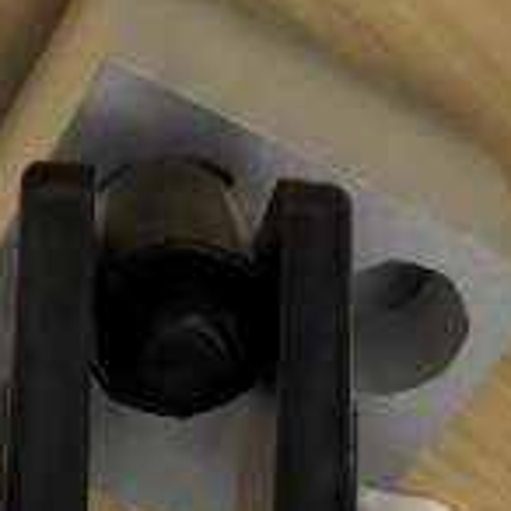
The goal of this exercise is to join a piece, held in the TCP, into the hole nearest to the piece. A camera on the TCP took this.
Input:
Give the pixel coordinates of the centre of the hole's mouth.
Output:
(169, 227)
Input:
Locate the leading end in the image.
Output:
(165, 230)
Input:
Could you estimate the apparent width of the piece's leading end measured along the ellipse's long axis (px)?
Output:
154 px
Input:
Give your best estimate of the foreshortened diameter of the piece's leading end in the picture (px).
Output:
139 px
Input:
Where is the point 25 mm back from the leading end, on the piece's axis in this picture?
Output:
(179, 346)
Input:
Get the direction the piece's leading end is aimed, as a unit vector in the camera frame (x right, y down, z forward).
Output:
[-0.07, -0.39, 0.92]
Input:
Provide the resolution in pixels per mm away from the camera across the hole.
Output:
7.7
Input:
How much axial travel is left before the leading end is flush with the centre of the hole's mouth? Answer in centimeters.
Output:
0.73 cm
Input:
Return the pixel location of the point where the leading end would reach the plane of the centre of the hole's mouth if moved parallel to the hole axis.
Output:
(162, 197)
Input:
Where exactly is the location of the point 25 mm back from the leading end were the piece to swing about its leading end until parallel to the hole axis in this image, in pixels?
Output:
(175, 370)
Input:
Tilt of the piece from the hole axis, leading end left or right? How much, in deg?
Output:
left, 1.2 degrees
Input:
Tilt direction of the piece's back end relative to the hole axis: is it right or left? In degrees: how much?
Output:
right, 1.2 degrees
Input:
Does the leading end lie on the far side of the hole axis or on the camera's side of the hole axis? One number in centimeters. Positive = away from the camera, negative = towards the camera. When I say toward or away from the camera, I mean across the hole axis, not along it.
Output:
-0.40
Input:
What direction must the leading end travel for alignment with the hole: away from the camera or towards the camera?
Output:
away
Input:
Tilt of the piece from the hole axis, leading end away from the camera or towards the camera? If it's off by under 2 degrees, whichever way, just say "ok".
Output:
away
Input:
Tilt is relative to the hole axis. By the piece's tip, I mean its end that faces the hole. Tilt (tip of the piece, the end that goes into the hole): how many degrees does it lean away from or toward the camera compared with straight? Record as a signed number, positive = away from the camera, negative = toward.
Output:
5.9°
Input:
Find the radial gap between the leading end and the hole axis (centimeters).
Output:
0.41 cm
